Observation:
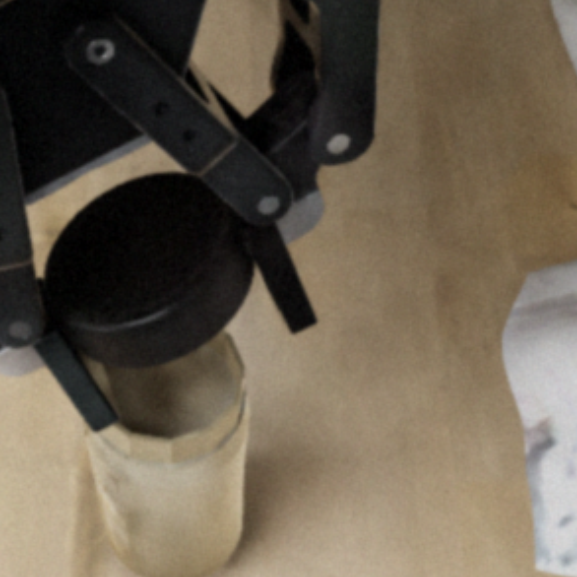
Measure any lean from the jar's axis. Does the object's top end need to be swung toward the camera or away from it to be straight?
The top end needs to be swung toward the camera.
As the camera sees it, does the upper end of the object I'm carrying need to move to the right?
Yes
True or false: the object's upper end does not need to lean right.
false
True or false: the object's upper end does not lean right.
true
